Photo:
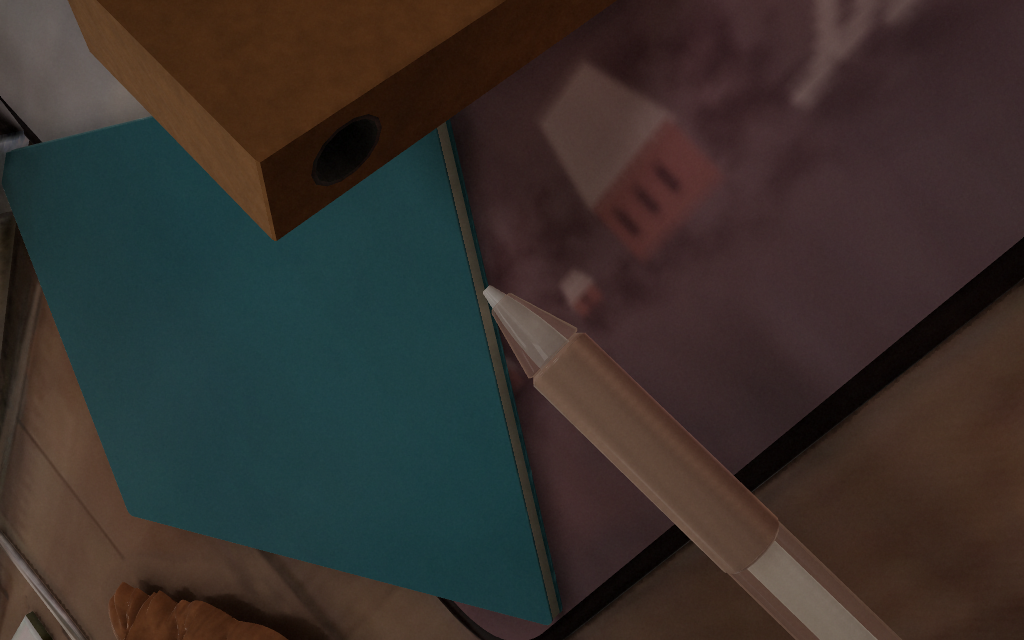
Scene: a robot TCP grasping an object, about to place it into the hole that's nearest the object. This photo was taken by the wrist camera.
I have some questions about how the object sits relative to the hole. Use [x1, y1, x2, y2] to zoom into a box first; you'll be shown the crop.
[280, 0, 740, 460]
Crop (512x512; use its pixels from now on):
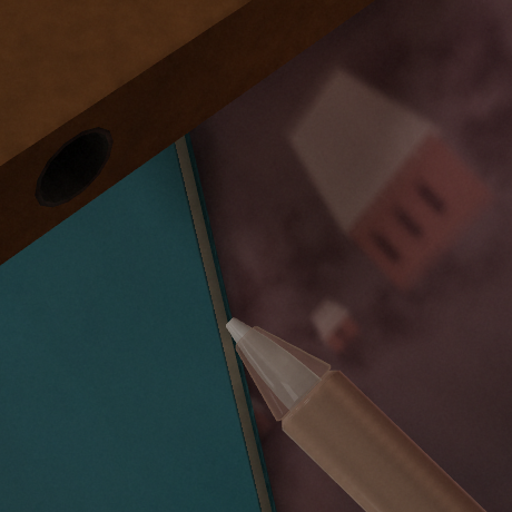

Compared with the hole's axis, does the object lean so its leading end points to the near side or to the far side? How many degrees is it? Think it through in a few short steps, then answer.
If it were straight, the object would be seen about 75° from end-on
It's seen about 83° from end-on
Its rear end leans 83 - 75 = 8° to the far side, so its leading end points to the near side
Answer: 8° to the near side

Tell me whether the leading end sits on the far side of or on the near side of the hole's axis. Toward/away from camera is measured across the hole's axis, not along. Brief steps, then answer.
Leading end at (229, 321), hole at (74, 168)
Gap along the axis ≈ 28.5 mm
Pushed straight in, it lands at (80, 176)
Its miss has a component of 10.1 px to the far side
Scale that way ≈ 3.55 px/mm
Offset = 10.1 / 3.55 = 2.8 mm
Answer: Far side
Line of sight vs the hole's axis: 63°
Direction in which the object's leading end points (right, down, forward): [-0.72, -0.69, 0.08]
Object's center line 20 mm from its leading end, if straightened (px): (343, 431)
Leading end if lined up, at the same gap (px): (227, 315)
